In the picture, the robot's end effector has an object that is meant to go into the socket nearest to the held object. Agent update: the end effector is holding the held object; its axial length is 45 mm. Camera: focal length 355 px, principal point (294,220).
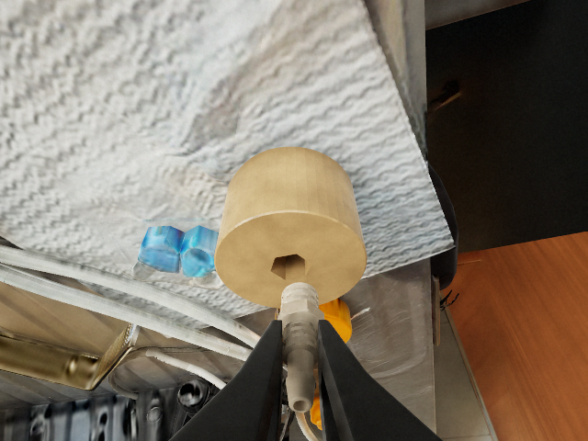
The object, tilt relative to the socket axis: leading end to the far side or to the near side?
Far side
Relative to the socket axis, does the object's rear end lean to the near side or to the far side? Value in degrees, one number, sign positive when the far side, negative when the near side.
-18
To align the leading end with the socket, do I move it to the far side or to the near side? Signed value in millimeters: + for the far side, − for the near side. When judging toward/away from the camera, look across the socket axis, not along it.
5.3
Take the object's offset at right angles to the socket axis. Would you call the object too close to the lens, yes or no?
Yes
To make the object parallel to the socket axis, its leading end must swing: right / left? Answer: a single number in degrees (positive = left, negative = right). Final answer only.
1
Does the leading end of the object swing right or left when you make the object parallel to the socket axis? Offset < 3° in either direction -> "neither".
neither
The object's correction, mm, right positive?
-3.3 mm
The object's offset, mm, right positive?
3.3 mm
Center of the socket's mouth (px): (290,267)
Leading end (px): (299,296)
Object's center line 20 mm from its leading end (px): (300,335)
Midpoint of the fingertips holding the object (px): (300,335)
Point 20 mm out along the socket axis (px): (290,309)
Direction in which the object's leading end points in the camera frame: [0.01, -0.43, 0.90]
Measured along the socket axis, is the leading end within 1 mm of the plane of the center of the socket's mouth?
No
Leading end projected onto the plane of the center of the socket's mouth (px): (298,259)
